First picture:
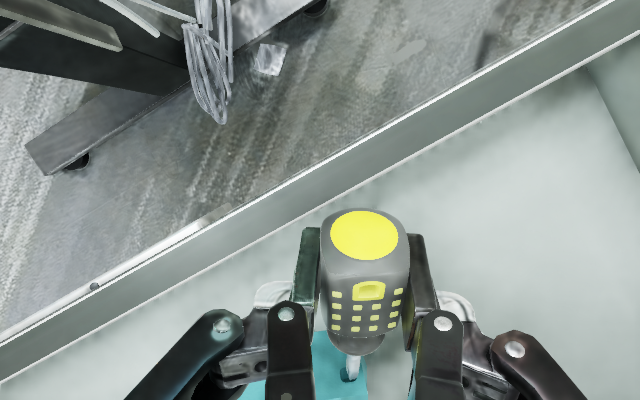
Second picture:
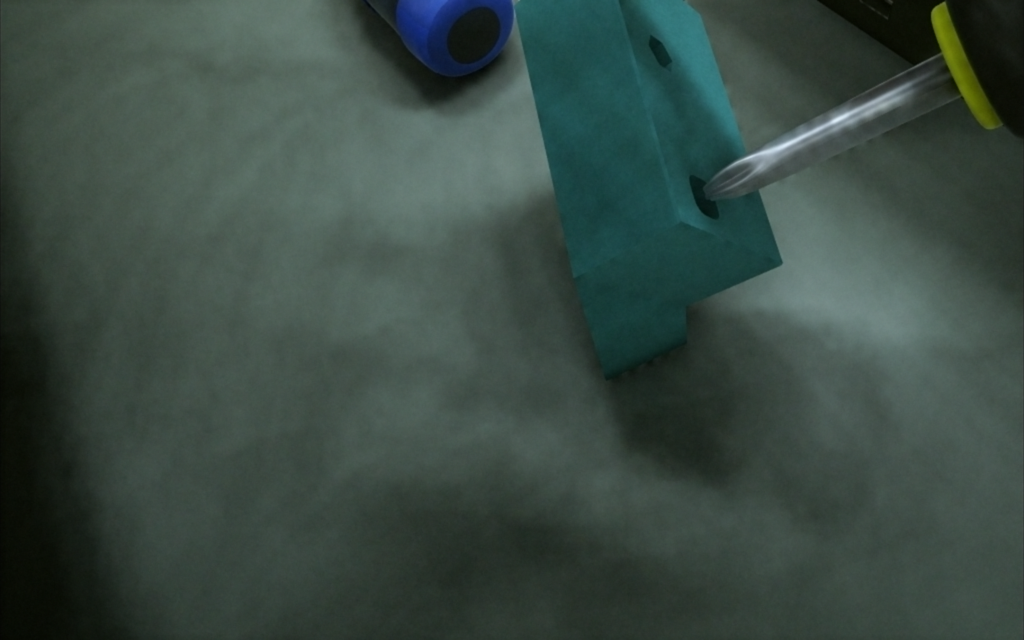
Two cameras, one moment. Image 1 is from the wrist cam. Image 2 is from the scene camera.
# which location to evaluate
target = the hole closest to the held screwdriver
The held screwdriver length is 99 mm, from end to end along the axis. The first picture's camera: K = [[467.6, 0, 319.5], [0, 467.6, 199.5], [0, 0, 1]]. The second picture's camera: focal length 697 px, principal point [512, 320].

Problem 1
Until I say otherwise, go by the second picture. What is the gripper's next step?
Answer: Tilt the held screwdriver's back end 3 deg farther from the camera, pivoting on its leading end. Shift the held screwdriver 3.0 mm farther from the camera. Then slide it straight in.
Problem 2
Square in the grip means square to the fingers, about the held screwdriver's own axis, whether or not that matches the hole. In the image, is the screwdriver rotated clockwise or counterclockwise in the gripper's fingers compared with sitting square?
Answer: counterclockwise
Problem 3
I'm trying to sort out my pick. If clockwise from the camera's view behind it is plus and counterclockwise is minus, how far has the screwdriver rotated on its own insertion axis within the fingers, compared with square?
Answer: -17°
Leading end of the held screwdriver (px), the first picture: [351, 377]
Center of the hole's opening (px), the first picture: [348, 374]
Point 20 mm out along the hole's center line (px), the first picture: [347, 351]
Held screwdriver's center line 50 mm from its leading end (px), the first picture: [357, 316]
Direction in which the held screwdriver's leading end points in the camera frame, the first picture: [0.00, 0.73, 0.68]
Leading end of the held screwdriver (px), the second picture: [707, 194]
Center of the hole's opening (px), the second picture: [704, 197]
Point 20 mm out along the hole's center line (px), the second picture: [820, 134]
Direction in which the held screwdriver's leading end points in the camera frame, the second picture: [-0.68, 0.31, 0.67]
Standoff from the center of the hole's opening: 1.9 mm
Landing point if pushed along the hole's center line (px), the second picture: [697, 199]
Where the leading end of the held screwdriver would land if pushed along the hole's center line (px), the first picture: [351, 379]
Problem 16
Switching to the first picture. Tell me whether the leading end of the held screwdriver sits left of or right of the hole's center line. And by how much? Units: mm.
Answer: Right, 1.6 mm
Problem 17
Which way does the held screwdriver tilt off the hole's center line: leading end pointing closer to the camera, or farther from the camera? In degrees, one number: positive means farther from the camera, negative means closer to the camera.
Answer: +1
